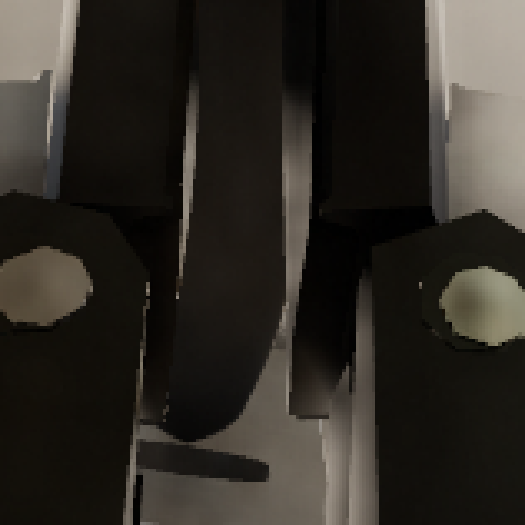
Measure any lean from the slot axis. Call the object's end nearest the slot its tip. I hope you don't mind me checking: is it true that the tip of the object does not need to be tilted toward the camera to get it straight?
No
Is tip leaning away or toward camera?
away
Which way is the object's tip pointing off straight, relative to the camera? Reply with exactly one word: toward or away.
away
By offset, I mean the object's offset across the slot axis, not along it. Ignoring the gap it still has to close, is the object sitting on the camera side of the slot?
No
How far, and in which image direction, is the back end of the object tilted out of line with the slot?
4° to the left
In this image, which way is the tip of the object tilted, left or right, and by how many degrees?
Right, 4 degrees
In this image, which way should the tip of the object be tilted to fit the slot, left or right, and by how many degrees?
Left, 4 degrees
